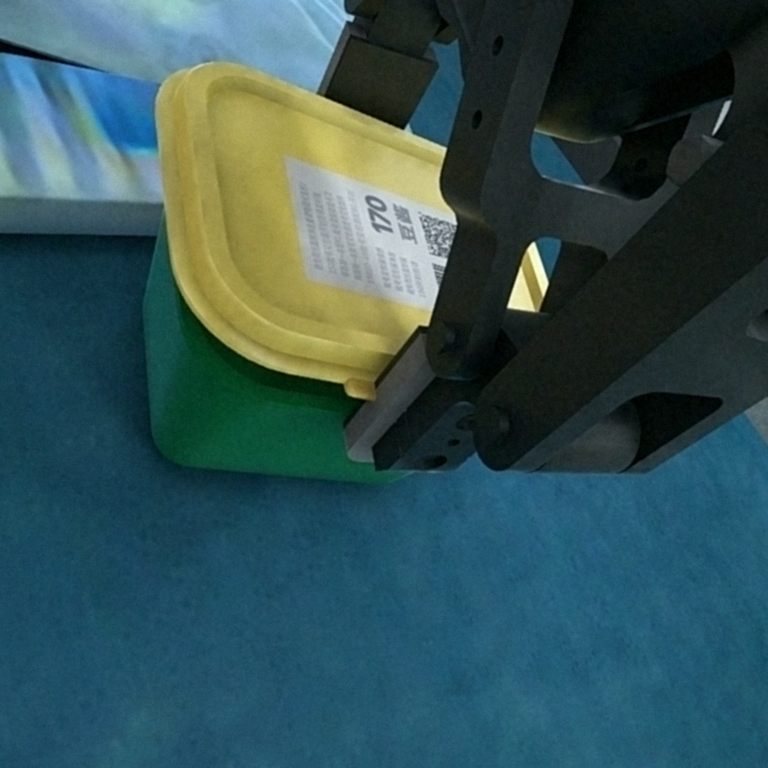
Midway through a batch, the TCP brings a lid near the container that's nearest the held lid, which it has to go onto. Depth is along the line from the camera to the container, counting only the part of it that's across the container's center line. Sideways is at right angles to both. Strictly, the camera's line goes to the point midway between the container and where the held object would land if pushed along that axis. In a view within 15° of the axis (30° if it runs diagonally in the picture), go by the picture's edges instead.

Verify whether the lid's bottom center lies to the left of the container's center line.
yes
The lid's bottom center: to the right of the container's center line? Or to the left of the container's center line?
left
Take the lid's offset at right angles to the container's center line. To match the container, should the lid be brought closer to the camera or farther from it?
Farther
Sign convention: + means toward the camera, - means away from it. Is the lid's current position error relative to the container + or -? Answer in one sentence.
The error is +.
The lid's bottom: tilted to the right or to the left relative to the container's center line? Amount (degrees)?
left, 1°
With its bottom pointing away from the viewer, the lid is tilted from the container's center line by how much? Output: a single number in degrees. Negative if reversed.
-1
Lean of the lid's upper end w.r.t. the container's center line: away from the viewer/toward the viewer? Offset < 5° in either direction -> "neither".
neither
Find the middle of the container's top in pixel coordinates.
(373, 281)
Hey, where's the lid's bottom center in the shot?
(380, 246)
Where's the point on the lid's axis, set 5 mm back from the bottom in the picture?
(393, 231)
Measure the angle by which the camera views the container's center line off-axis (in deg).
52°
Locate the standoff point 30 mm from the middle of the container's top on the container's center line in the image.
(450, 192)
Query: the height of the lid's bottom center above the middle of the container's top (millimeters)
10.6 mm
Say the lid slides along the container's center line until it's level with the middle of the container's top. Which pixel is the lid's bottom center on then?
(355, 275)
